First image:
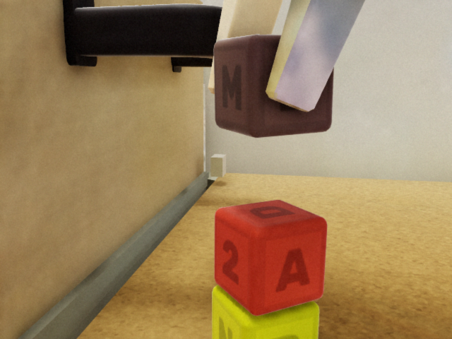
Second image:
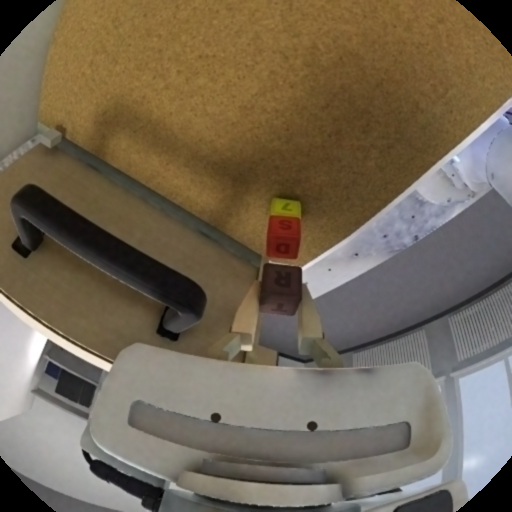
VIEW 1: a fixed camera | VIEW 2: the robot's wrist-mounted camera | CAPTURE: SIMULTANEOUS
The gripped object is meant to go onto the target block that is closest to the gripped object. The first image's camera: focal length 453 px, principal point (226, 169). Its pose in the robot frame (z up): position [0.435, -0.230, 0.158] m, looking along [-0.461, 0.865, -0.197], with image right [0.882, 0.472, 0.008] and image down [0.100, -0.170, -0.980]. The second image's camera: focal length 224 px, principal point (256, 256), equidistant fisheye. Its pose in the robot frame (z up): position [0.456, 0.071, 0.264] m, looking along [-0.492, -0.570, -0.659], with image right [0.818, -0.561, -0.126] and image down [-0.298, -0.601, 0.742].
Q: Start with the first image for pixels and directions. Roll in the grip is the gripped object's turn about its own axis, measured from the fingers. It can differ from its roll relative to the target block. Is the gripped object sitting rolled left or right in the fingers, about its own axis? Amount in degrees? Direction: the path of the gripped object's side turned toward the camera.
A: left, 5 degrees
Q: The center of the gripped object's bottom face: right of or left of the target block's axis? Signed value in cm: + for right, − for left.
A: 0.0
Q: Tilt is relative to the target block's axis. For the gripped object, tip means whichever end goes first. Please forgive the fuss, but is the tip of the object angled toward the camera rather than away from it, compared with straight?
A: No
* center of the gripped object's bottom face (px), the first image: (271, 130)
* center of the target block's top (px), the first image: (269, 211)
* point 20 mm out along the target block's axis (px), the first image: (270, 162)
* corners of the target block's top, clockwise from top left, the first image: (215, 206), (279, 197), (327, 217), (256, 229)
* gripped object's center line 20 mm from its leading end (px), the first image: (271, 77)
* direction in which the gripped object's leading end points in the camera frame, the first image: [0.01, 0.97, 0.22]
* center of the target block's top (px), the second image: (282, 248)
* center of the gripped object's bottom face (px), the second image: (280, 274)
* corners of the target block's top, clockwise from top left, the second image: (267, 235), (300, 238), (296, 260), (266, 257)
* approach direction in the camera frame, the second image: [0.13, -0.74, 0.66]
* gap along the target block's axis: 3.2 cm
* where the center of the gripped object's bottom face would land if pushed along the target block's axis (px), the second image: (282, 248)
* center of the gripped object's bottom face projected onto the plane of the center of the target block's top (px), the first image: (268, 211)
